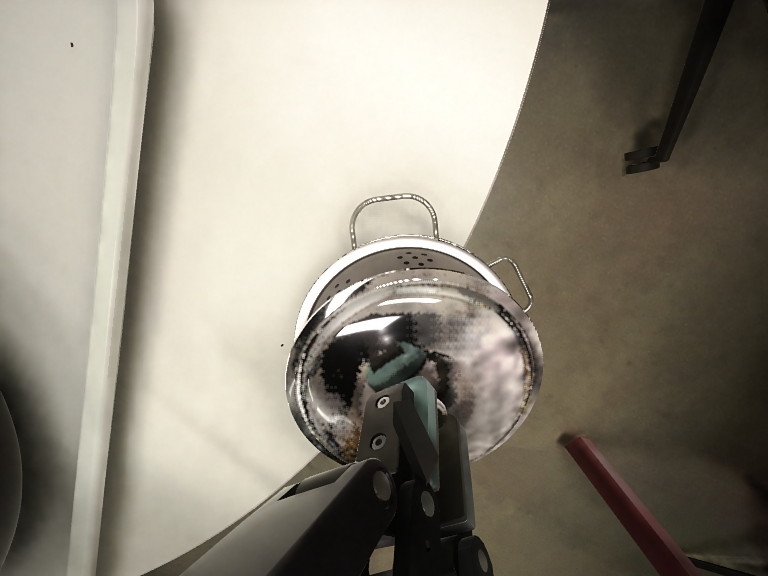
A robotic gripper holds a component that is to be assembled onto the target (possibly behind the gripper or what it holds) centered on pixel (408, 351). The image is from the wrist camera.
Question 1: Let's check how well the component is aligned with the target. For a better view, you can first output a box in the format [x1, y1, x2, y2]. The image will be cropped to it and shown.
[210, 120, 650, 560]
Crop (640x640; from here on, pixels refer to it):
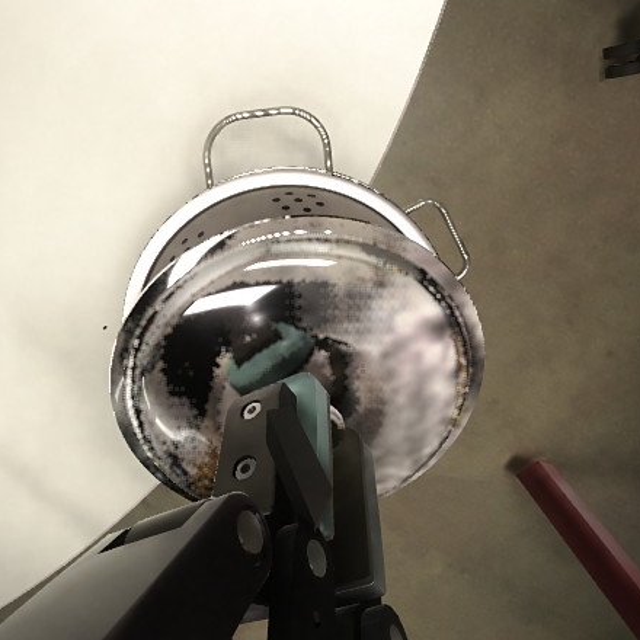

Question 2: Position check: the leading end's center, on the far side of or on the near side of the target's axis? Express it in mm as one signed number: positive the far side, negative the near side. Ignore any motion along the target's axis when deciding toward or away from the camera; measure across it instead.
5

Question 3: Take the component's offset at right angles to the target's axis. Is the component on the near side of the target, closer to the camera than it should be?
No

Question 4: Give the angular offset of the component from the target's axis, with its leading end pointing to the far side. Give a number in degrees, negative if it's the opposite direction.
-13.2
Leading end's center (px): (299, 386)
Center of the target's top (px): (288, 336)
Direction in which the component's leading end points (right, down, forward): [-0.06, -0.42, 0.91]
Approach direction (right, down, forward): [0.02, -0.21, 0.98]
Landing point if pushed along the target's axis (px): (294, 350)
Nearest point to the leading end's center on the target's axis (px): (291, 370)
